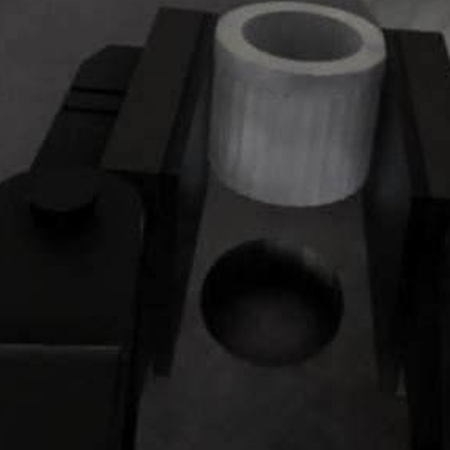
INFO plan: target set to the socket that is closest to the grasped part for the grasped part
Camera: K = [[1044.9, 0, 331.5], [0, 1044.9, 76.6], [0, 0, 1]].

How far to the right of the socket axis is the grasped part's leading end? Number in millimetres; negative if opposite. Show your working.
Leading end at (288, 164), socket at (272, 299)
Gap along the axis ≈ 31.2 mm
Pushed straight in, it lands at (273, 299)
Its miss has a component of 0.6 px right
Scale that way ≈ 7.22 px/mm
Offset = 0.6 / 7.22 = 0.1 mm
Final answer: +0.1
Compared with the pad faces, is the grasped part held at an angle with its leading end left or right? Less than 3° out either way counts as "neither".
neither
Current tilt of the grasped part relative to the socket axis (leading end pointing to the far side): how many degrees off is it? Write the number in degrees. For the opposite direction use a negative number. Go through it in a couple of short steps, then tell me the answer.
Leading end at (288, 164)
10 mm back along its center line: (296, 88)
If it were straight, that would be at (294, 109)
The difference has a component of 25.9 px to the far side
At about 6.87 px/mm, that's 25.9 / 6.87 = 3.8 mm
Its back end leans asin(3.8 / 10) = 22° that way, so its leading end points to the near side
Final answer: -22
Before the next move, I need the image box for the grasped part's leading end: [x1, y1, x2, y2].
[207, 125, 368, 209]
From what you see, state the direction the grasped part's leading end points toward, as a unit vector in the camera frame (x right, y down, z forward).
[-0.11, 0.89, 0.44]
